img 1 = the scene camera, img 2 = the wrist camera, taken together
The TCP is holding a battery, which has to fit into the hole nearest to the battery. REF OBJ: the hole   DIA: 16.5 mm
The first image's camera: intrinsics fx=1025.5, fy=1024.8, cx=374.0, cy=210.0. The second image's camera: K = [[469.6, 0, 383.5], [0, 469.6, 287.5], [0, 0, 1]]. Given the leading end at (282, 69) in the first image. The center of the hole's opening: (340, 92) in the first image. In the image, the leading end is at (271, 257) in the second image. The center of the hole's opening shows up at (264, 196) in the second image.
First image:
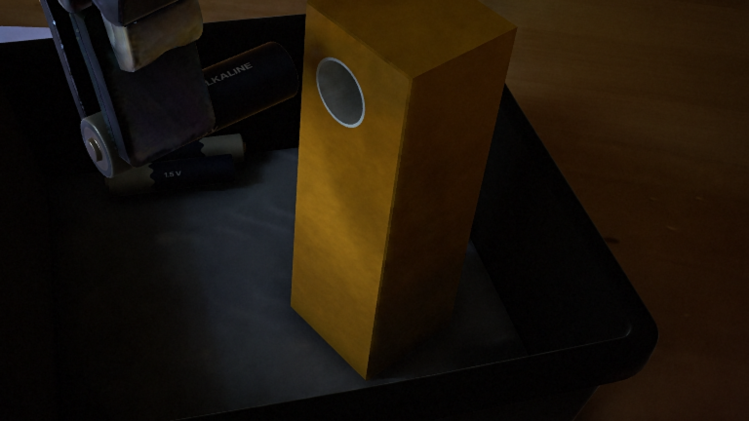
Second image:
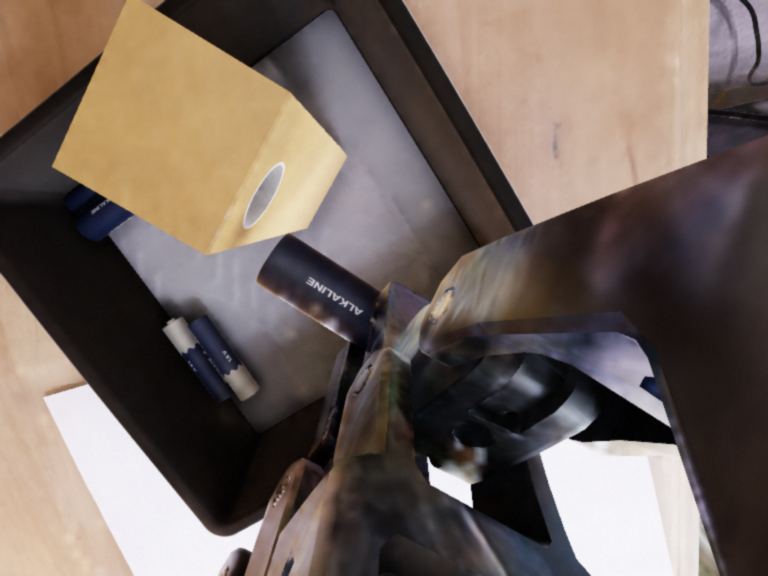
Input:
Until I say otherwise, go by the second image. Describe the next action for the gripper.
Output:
Swing the battery's tail end 2 degrees up in the image and 2 degrees toward the camera, pivoting on its leading end. Shift the battery 11.6 mm up in the image and 2.3 mm away from the camera. Then slide it straight in.

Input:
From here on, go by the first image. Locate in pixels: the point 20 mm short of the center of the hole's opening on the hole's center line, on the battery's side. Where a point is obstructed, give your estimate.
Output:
(274, 124)

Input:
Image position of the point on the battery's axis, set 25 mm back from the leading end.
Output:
(192, 107)

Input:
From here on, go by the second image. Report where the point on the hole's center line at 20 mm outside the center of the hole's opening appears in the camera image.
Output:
(337, 239)

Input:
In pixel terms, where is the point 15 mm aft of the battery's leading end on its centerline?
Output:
(326, 291)

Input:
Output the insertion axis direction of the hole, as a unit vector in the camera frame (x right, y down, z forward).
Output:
[-0.86, -0.51, -0.07]

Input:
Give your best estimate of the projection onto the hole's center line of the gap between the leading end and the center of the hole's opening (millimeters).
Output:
9.1

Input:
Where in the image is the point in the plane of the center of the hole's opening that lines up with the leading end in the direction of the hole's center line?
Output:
(237, 237)

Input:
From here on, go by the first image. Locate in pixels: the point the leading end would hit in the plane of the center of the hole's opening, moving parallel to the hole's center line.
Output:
(312, 55)
